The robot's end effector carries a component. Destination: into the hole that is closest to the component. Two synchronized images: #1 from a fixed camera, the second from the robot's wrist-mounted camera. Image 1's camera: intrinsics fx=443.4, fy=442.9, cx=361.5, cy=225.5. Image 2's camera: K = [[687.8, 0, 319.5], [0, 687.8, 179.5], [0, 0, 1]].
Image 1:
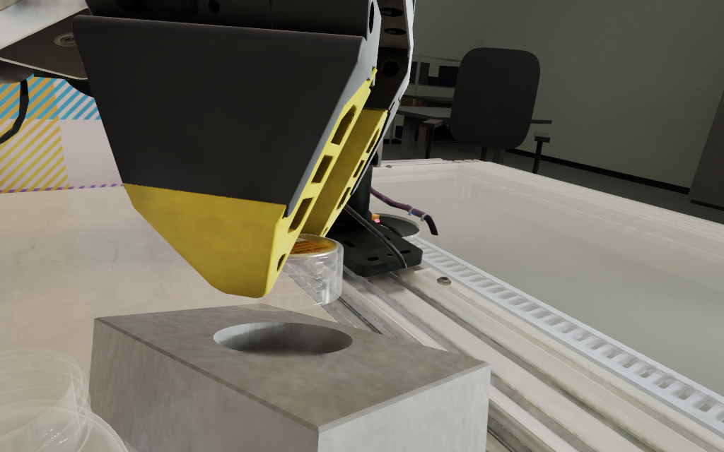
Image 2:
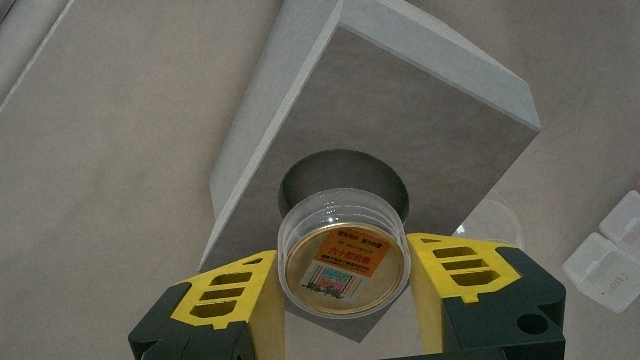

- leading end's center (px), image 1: (279, 289)
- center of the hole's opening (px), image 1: (284, 336)
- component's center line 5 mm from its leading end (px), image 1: (280, 274)
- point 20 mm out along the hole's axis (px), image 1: (289, 272)
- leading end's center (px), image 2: (340, 240)
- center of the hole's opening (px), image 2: (342, 205)
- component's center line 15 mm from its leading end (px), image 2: (345, 272)
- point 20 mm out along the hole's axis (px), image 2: (337, 245)
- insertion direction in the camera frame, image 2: [0.11, -0.57, 0.82]
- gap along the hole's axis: 15 mm
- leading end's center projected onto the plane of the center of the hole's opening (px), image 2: (344, 211)
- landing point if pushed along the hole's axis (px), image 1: (276, 336)

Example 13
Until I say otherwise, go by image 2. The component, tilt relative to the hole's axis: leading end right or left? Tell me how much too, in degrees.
left, 9.5°

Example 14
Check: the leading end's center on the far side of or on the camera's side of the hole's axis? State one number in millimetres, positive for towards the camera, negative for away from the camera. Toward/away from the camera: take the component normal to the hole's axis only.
-2

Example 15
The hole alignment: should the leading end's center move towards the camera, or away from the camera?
towards

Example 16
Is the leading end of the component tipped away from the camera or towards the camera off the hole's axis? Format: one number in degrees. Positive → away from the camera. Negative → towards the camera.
2.7

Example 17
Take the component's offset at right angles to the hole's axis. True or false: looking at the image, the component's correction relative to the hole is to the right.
False

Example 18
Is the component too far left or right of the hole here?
right
